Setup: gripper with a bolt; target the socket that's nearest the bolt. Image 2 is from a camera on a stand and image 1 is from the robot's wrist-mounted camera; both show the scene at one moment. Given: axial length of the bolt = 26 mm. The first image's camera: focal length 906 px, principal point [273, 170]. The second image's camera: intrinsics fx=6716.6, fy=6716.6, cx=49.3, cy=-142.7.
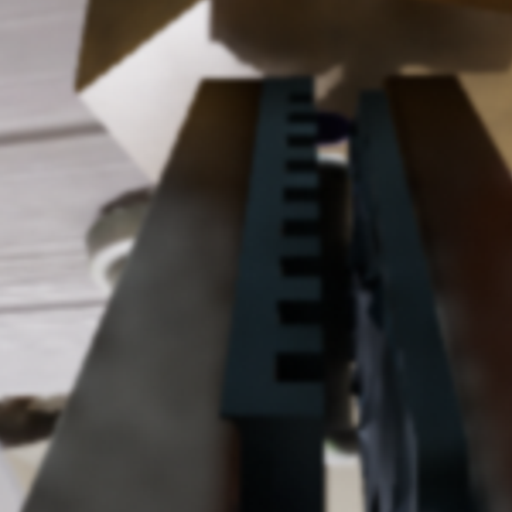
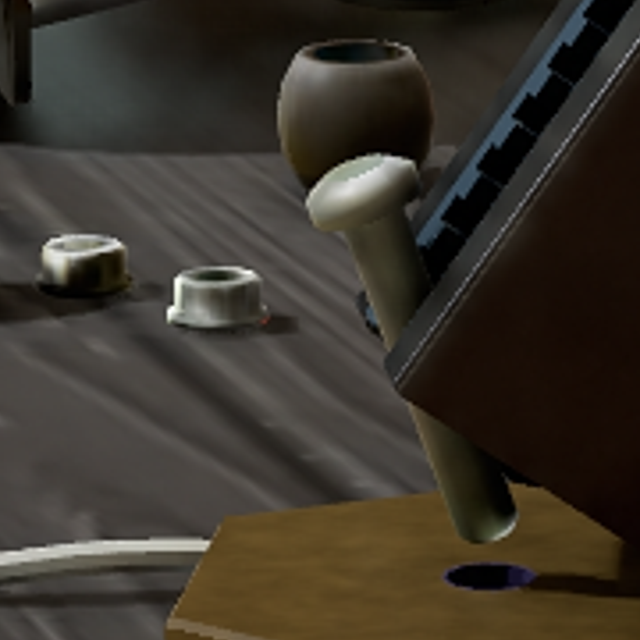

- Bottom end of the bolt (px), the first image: [326, 156]
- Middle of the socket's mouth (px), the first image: [321, 129]
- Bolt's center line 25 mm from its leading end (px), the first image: [330, 446]
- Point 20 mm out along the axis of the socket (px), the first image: [323, 339]
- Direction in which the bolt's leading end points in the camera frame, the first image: [0.00, -0.98, 0.18]
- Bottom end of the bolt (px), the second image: [491, 533]
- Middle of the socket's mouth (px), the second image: [489, 576]
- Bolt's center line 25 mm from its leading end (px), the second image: [359, 184]
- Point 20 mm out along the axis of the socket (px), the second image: [487, 276]
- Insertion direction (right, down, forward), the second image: [0.02, 0.98, 0.19]
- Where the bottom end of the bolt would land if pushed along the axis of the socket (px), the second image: [491, 578]
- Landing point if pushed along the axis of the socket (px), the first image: [326, 128]

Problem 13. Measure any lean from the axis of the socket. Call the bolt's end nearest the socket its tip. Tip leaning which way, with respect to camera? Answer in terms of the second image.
Away from the camera.

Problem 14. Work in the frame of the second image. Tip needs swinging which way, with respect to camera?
Toward the camera.

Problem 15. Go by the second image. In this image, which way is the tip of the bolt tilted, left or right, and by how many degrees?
Right, 19 degrees

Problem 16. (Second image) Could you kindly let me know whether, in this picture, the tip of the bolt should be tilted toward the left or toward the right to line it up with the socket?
The tip should be tilted toward the left.

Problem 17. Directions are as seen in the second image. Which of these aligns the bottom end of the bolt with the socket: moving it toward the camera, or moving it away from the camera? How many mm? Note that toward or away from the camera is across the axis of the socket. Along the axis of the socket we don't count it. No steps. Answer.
Away, 0.4 mm
